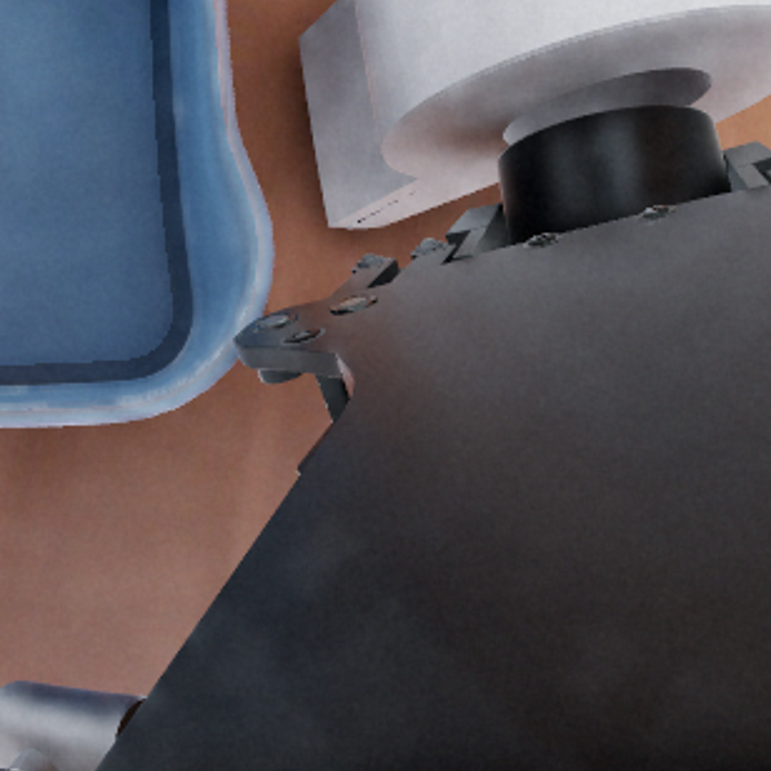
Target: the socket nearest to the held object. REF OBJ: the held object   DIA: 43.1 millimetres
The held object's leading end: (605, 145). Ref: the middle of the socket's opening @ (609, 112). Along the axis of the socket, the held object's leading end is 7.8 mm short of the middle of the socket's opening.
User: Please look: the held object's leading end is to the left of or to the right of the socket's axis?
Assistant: left
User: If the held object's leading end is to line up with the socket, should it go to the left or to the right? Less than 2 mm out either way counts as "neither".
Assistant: right
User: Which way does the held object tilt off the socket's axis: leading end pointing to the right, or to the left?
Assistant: right
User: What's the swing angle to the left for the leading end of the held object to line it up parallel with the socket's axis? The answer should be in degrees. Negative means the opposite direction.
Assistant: 4
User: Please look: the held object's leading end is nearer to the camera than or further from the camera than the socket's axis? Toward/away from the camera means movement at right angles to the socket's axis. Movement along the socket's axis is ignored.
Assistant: nearer
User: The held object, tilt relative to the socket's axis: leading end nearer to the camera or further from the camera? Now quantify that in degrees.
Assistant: further, 4 deg
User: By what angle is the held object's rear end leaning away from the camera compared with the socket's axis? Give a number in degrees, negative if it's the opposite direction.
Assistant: -4
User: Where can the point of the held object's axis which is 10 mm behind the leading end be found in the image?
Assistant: (616, 194)
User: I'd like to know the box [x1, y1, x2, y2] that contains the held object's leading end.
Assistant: [496, 102, 713, 180]
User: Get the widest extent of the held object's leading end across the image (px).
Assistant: 221 px
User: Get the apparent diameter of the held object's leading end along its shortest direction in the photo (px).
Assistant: 65 px
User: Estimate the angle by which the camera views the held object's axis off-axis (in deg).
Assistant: 73 deg
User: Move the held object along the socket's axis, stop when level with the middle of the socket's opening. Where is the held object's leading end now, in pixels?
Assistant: (595, 109)
